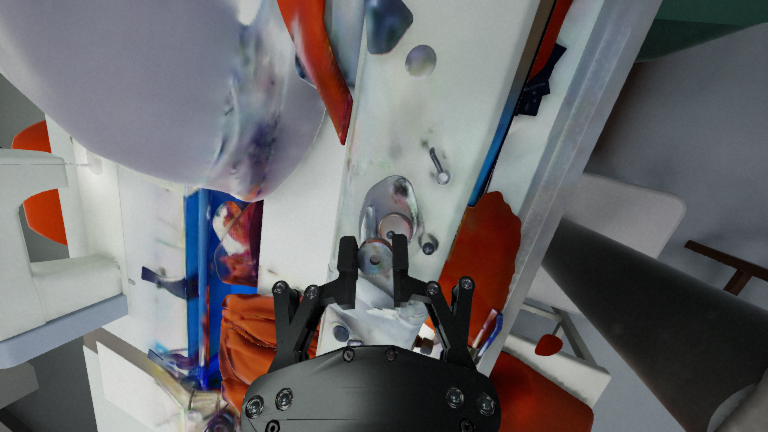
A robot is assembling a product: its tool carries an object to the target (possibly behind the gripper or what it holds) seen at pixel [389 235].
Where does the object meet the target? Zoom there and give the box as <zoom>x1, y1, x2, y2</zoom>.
<zoom>330, 190, 430, 290</zoom>
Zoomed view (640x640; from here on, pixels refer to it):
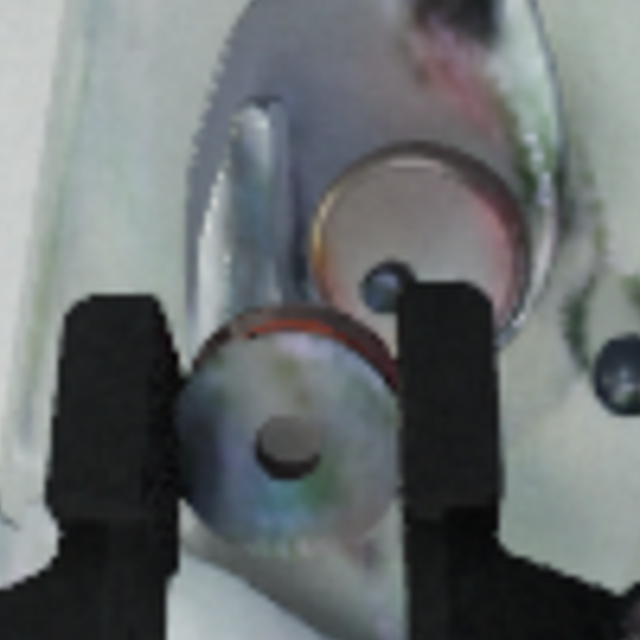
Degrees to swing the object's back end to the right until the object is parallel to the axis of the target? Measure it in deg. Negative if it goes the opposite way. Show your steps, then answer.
Leading end at [295, 411]
10 mm back along its center line: [287, 456]
If it were straight, that would be at [258, 453]
The difference has a component of 27.8 px to the right
At about 11.1 px/mm, that's 27.8 / 11.1 = 2.5 mm
Its back end leans asin(2.5 / 10) = 14° that way, so its leading end points to the left
Final answer: -14
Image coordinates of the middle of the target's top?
[382, 293]
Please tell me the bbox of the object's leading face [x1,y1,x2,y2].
[182, 301, 409, 517]
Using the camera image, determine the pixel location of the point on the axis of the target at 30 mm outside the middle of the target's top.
[298, 386]
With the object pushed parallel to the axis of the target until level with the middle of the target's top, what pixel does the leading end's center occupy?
[380, 312]
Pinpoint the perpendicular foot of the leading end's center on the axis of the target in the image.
[297, 388]
